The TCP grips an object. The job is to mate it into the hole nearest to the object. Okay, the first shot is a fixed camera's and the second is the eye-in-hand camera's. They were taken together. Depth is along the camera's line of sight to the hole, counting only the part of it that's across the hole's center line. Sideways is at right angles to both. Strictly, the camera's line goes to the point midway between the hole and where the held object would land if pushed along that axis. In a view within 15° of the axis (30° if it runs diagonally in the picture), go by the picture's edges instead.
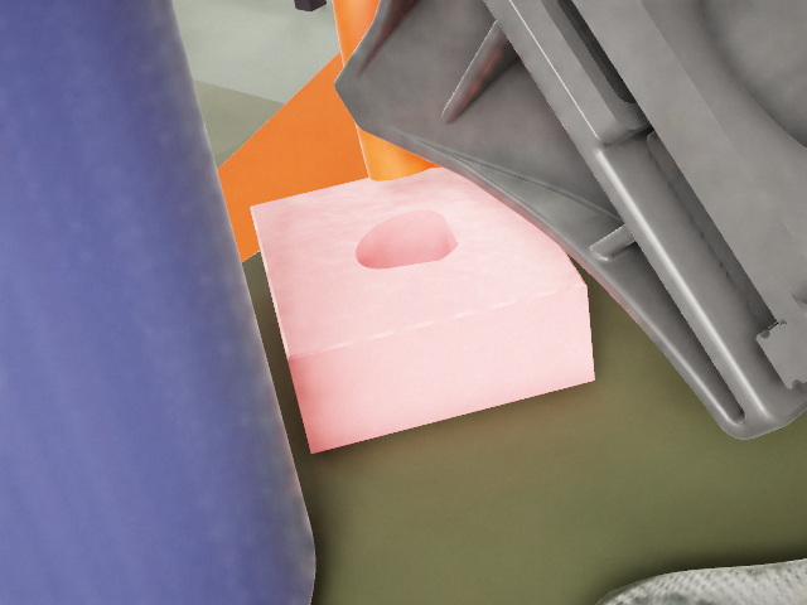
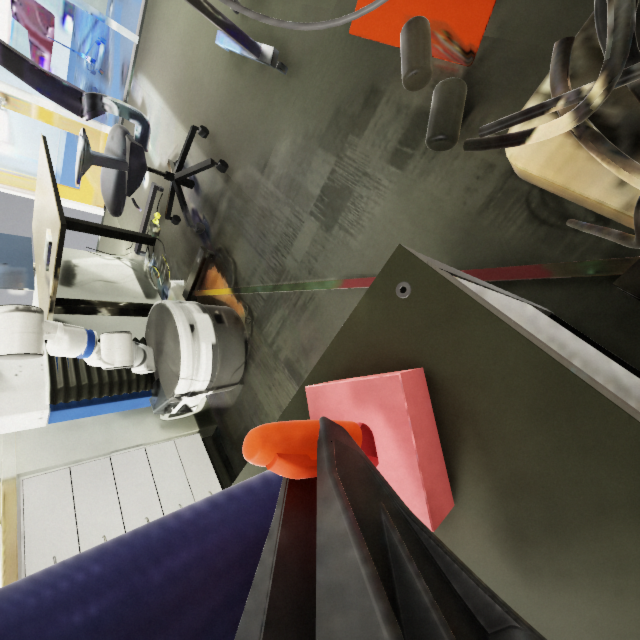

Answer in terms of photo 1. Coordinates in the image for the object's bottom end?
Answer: (414, 164)

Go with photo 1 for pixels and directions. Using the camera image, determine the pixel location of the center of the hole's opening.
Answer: (405, 239)

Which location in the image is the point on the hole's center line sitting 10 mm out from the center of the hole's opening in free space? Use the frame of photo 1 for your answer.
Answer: (398, 201)

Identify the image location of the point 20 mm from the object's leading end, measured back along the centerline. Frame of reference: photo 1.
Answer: (394, 76)

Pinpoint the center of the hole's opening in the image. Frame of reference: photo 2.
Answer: (358, 446)

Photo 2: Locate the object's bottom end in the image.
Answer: (346, 445)

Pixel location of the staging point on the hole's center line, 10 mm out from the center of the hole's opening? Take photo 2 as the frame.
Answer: (346, 452)

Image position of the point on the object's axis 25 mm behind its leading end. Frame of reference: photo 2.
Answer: (305, 446)

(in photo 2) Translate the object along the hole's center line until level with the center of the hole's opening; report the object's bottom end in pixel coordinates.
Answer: (365, 436)

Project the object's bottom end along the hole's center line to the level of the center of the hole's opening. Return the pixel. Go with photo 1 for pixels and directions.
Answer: (424, 223)

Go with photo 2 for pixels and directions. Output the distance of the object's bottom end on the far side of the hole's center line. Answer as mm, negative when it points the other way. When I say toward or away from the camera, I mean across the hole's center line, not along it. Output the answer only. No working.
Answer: -7
